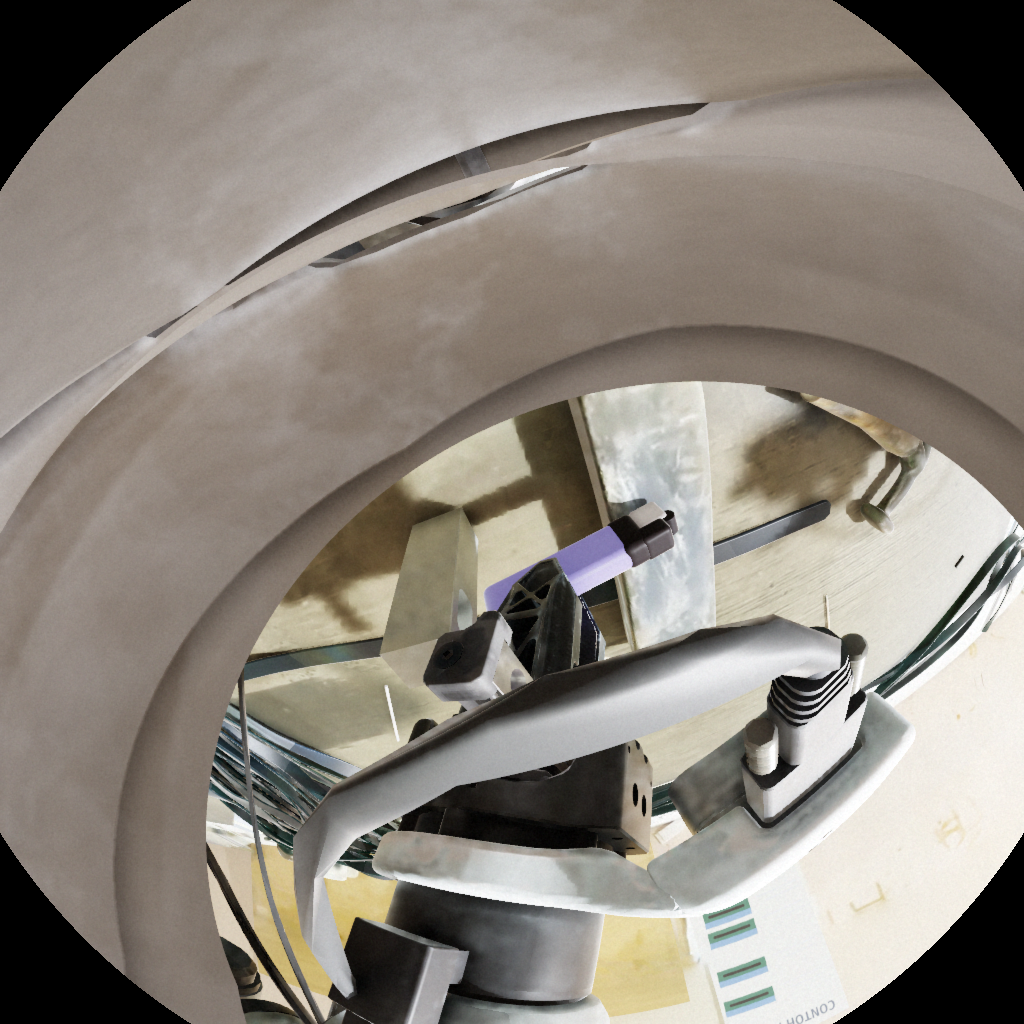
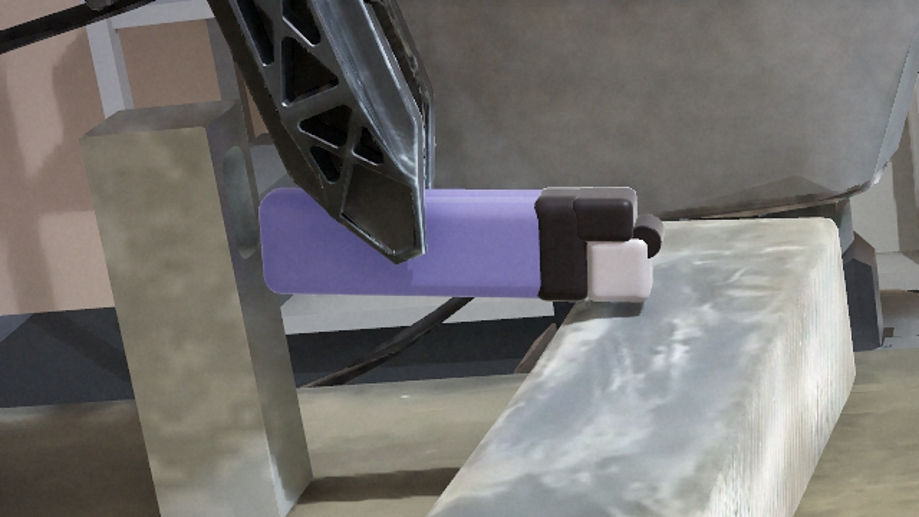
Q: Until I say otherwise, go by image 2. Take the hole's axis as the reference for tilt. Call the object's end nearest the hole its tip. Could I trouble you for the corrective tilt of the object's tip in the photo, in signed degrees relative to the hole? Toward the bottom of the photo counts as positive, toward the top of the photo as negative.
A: +5°
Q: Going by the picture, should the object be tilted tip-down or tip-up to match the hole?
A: tip-down
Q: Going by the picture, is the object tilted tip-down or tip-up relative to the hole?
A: tip-up
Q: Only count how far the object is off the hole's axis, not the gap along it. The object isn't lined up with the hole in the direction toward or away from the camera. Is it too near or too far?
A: Too near
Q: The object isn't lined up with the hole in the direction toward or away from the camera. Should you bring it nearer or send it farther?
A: Farther
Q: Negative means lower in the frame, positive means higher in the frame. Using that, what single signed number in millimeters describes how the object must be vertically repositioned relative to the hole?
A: +8.5 mm
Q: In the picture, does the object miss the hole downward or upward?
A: It misses downward in the picture.
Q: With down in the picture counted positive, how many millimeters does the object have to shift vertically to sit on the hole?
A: -8.5 mm
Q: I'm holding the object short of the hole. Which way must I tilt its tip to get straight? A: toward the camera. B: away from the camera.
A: B
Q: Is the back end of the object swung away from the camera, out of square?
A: Yes
